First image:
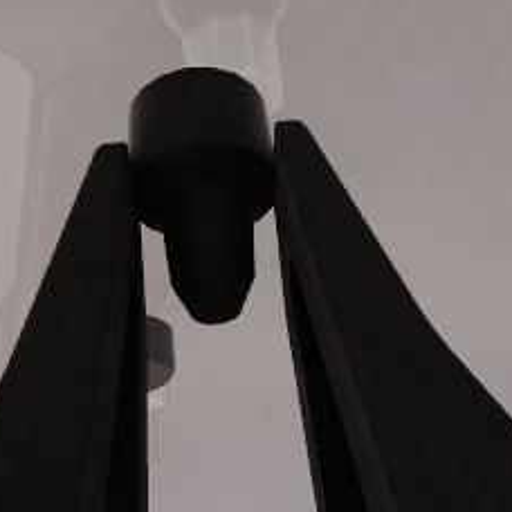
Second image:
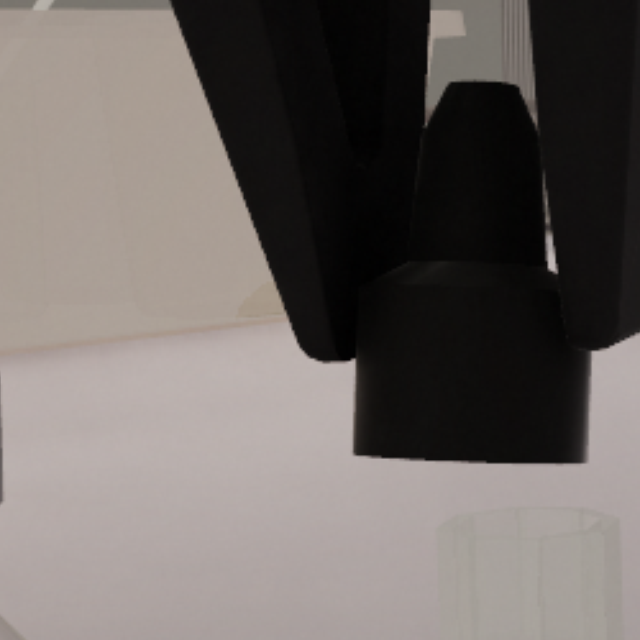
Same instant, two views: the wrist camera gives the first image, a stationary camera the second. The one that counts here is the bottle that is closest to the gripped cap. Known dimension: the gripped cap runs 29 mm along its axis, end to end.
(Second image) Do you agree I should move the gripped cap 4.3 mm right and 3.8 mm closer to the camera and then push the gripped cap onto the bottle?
No. Swing the gripped cap's back end 3° left and 8° closer to the camera, pivoting on its leading end. Then make that move, and push it straight on.
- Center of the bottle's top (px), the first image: [234, 100]
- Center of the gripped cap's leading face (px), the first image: [198, 118]
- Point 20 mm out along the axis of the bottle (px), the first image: [249, 226]
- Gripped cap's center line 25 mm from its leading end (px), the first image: [210, 278]
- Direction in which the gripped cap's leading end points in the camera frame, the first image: [-0.14, -0.70, 0.70]
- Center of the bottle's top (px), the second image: [527, 521]
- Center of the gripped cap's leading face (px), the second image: [469, 460]
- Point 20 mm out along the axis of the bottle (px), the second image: [520, 260]
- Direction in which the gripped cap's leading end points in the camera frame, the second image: [-0.02, 1.00, 0.02]
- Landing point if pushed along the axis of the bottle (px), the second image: [471, 513]
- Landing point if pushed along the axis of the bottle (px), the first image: [196, 93]

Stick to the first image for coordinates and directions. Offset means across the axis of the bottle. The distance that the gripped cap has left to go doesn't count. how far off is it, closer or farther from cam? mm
closer, 2.4 mm

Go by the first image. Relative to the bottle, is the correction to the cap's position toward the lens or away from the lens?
Away from the lens
